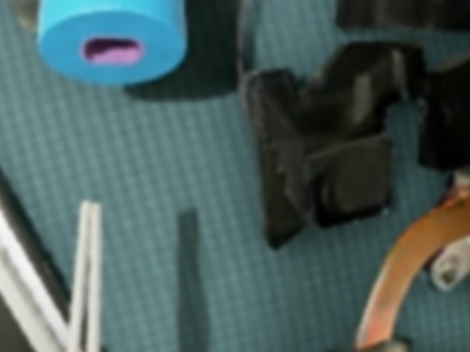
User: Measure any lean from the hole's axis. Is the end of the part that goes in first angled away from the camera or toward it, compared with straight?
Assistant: toward
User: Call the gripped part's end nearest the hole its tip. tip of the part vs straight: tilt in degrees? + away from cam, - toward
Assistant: -7°
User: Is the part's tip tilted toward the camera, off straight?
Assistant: Yes.
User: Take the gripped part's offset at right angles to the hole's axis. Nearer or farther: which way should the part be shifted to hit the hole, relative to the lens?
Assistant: Nearer
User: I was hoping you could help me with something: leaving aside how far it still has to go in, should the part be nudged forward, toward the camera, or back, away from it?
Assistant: forward
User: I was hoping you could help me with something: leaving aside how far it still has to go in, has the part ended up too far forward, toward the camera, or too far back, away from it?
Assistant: back
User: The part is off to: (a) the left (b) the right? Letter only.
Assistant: a
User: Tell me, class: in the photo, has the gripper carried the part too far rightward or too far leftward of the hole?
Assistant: It has carried it too far leftward.
